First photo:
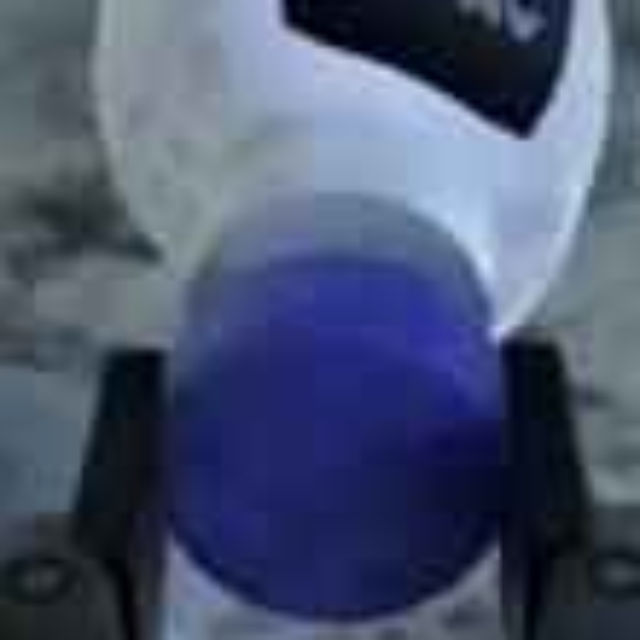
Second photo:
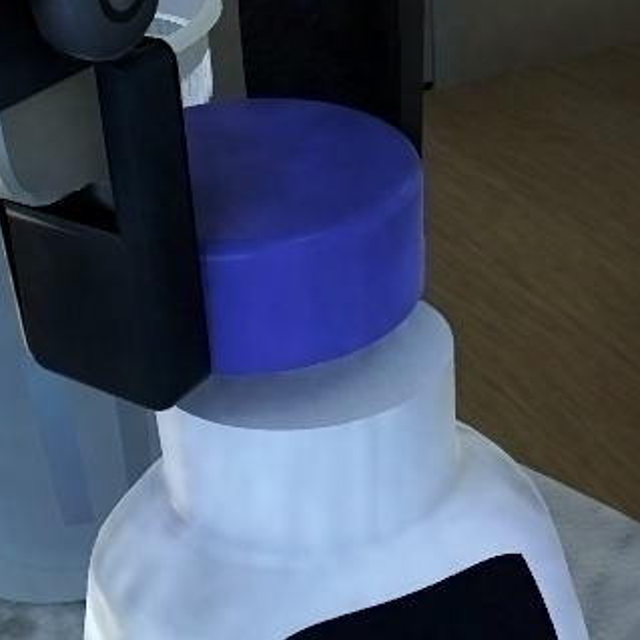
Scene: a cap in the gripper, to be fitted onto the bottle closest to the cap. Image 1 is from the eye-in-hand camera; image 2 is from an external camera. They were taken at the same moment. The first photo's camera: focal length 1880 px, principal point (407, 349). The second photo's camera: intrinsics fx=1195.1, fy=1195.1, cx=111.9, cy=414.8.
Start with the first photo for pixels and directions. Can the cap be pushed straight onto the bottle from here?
Not yet. Swing the cap's tail end 5 degrees to the far side, pivoting on its leading end. Move the cap 0.6 mm left and 6.1 mm to the near side. Then guide it straight on.
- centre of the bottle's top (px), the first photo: (337, 325)
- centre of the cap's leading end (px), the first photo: (337, 406)
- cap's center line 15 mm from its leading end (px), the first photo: (335, 484)
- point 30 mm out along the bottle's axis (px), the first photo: (326, 499)
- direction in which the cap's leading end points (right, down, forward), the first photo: [-0.02, -0.52, 0.85]
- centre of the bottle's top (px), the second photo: (296, 345)
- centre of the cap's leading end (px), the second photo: (248, 281)
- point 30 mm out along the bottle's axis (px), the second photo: (272, 95)
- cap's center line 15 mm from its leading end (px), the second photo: (240, 164)
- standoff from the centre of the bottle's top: 7.1 mm
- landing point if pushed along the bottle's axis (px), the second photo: (254, 334)
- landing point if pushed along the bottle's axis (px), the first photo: (339, 368)
